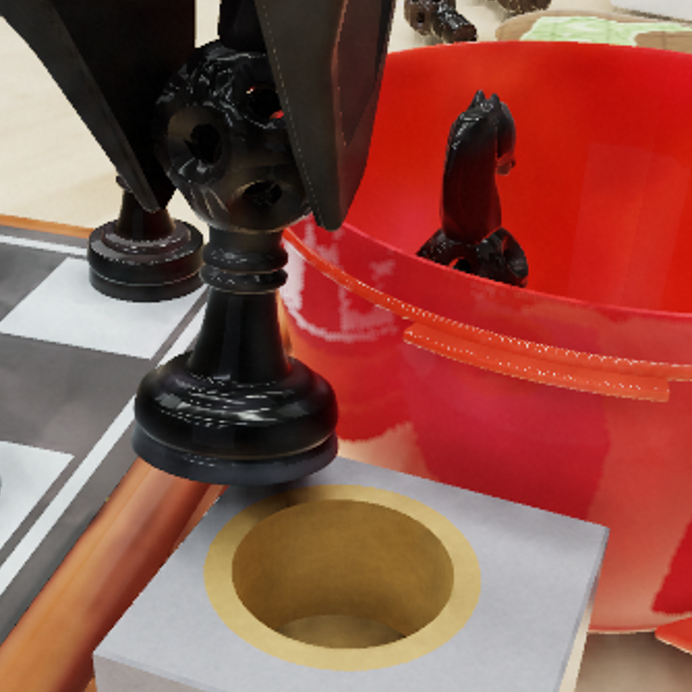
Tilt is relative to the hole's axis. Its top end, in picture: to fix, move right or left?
left
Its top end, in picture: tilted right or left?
right
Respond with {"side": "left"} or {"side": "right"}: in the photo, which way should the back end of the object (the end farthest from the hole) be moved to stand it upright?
{"side": "left"}
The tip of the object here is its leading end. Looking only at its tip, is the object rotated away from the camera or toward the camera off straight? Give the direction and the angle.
Toward the camera, 12°
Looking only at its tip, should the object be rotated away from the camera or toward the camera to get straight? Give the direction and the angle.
Away from the camera, 12°
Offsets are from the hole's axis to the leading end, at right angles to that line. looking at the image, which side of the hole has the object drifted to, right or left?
left
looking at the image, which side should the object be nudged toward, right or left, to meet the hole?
right
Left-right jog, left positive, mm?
-16 mm
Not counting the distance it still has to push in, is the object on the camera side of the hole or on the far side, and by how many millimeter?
On the far side, 18 mm.
